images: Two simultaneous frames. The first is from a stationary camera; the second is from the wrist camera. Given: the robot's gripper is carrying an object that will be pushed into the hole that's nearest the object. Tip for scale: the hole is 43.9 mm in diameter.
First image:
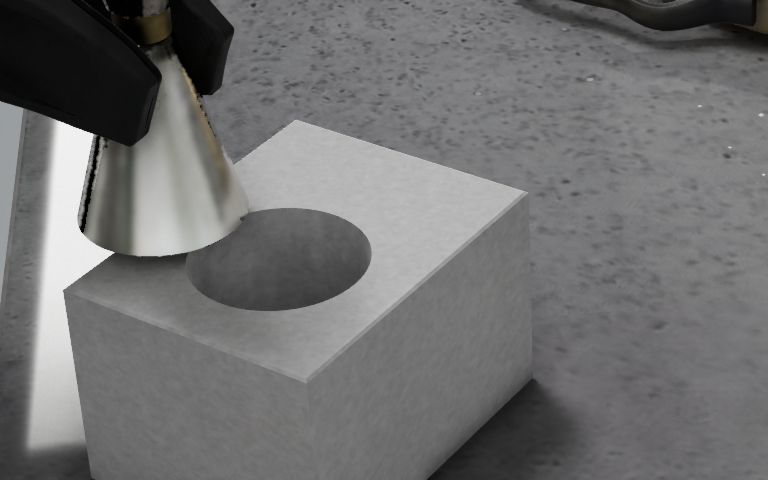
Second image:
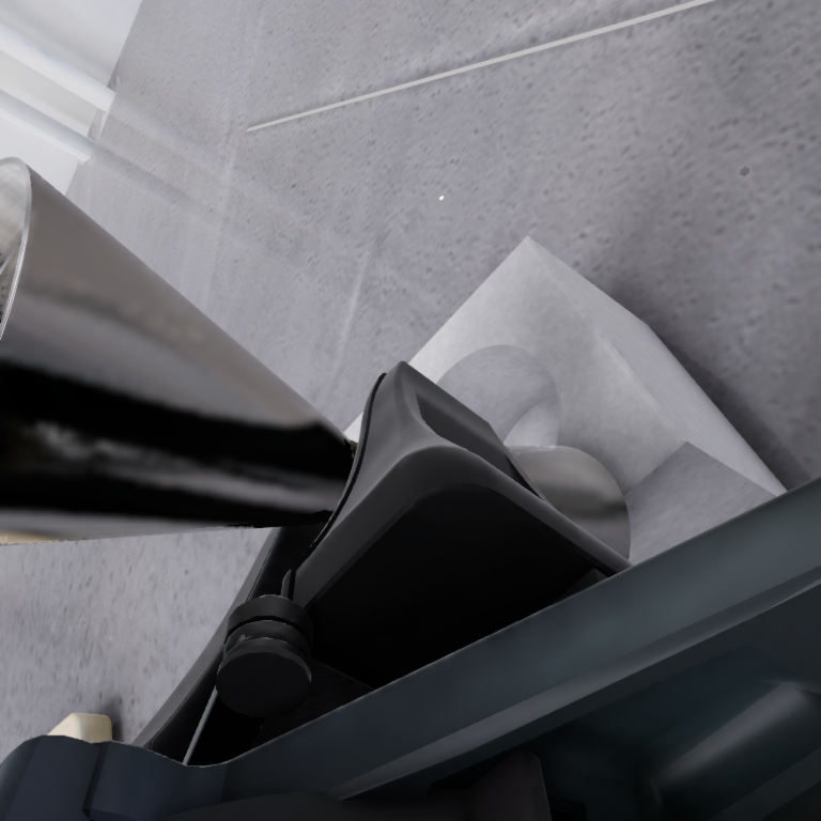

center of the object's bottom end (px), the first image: (163, 211)
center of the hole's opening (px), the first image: (278, 257)
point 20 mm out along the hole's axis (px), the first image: (272, 185)
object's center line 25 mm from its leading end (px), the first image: (152, 120)
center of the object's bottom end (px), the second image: (538, 547)
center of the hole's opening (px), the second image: (478, 435)
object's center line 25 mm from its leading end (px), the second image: (453, 519)
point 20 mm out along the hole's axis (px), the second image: (417, 406)
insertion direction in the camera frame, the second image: [0.69, 0.32, 0.65]
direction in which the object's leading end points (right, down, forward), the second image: [0.70, 0.30, 0.65]
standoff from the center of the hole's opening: 2.6 mm
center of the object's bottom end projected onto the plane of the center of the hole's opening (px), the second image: (546, 550)
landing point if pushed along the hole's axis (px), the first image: (164, 220)
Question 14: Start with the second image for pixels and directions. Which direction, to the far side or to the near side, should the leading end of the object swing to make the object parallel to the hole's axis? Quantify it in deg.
0 degrees
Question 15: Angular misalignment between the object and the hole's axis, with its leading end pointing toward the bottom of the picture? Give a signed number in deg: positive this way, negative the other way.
-1
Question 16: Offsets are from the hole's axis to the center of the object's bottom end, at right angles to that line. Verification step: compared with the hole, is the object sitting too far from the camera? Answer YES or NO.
NO
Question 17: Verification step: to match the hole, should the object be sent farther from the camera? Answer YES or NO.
YES
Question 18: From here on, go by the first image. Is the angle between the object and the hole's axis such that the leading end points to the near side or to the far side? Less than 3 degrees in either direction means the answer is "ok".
ok
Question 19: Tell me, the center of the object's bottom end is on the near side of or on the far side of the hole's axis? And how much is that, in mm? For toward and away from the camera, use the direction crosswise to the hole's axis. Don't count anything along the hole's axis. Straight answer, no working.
22.0 mm to the far side
